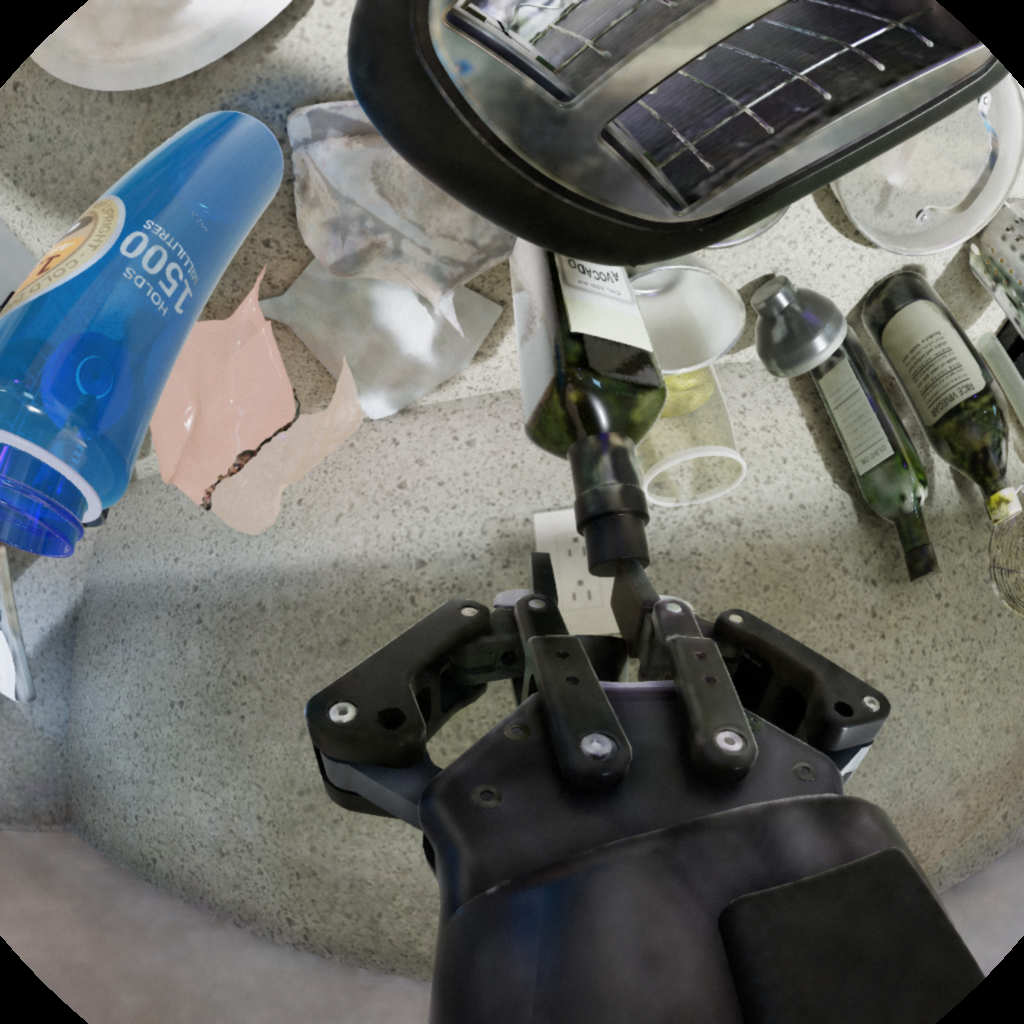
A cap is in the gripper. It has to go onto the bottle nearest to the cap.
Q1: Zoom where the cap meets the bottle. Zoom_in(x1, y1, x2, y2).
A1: zoom_in(460, 480, 730, 750)
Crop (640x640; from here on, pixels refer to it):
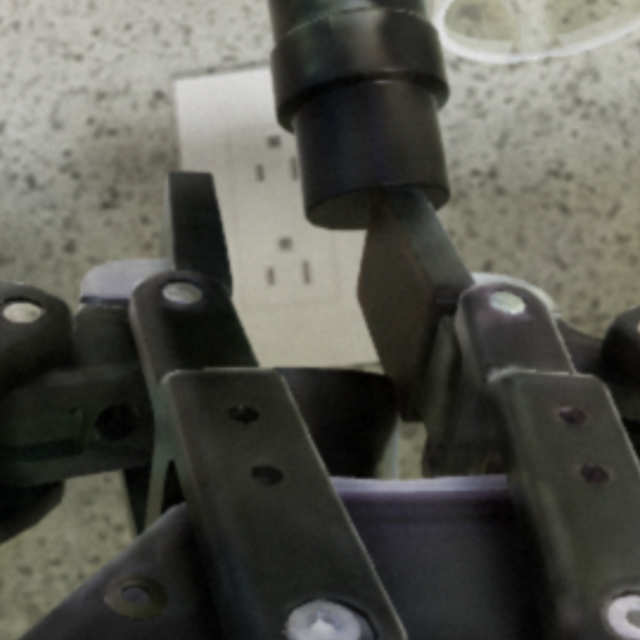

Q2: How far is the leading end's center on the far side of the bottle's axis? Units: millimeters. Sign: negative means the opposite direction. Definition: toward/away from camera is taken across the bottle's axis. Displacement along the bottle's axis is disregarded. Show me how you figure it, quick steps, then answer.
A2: Leading end at [295, 381], bottle at [378, 209]
Gap along the axis ≈ 28.6 mm
Pushed straight on, it lands at [276, 196]
Its miss has a component of 26.9 px towards the camera
Scale that way ≈ 1.89 px/mm
Offset = 26.9 / 1.89 = 14.2 mm
=> -14.2

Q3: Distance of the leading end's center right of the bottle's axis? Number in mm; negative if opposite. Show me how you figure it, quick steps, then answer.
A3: Leading end at [295, 381], bottle at [378, 209]
Gap along the axis ≈ 28.6 mm
Pushed straight on, it lands at [276, 196]
Its miss has a component of 99.0 px left
Scale that way ≈ 6.29 px/mm
Offset = 99.0 / 6.29 = 15.7 mm
=> -15.7

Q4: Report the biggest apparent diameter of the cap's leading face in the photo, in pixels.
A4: 205 px

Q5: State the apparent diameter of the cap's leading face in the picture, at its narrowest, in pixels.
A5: 28 px

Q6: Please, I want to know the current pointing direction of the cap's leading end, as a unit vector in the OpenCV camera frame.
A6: [0.06, -0.91, 0.40]
